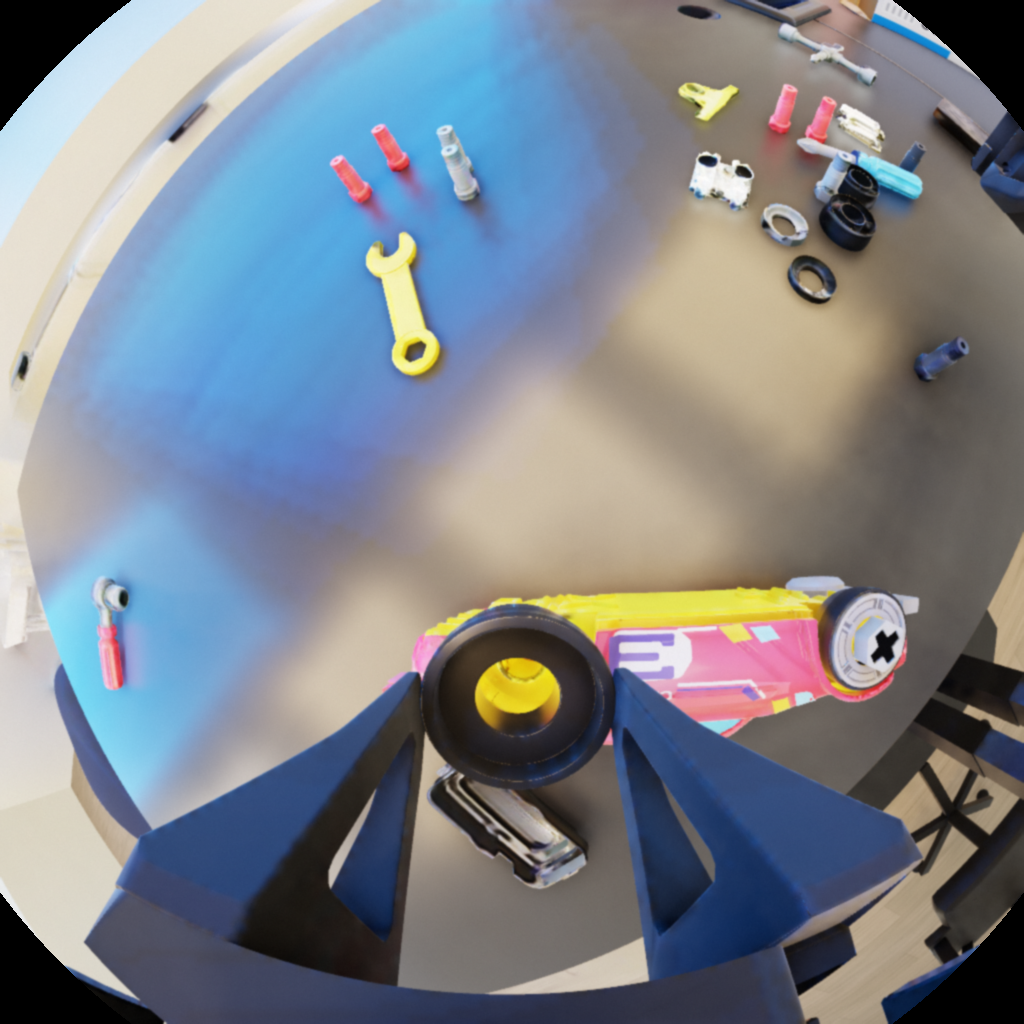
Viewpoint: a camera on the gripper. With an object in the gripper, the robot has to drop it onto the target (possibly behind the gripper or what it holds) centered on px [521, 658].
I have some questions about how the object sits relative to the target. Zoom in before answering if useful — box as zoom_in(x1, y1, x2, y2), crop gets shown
zoom_in(390, 560, 610, 780)
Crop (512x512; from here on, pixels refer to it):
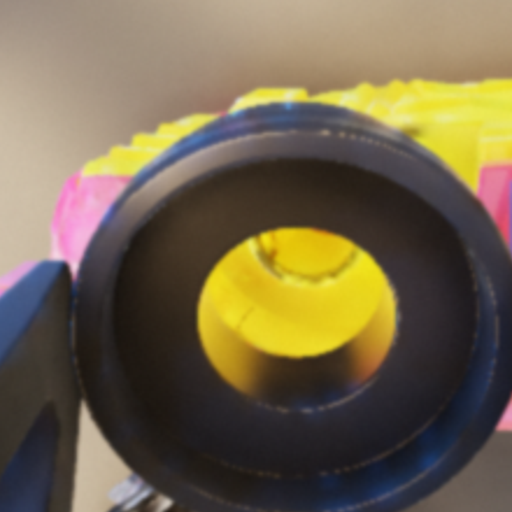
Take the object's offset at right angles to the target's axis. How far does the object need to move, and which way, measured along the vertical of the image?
4.9 mm toward the bottom
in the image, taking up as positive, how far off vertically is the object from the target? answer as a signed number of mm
+4.9 mm
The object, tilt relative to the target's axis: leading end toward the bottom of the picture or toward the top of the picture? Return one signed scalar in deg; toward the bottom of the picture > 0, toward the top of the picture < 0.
-1
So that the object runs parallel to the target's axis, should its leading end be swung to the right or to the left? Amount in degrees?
right, 11°
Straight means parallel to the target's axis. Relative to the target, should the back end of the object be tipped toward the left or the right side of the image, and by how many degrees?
Toward the left side, 11 degrees
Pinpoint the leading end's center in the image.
(296, 276)
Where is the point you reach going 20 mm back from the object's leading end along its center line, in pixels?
(297, 337)
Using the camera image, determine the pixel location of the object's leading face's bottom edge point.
(295, 435)
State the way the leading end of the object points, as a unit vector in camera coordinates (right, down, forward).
[0.01, 0.05, 1.00]
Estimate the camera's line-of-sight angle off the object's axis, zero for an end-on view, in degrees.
19°
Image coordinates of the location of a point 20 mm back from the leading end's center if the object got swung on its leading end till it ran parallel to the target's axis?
(259, 332)
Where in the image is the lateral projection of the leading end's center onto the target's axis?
(247, 310)
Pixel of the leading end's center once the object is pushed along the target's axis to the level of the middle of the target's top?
(343, 202)
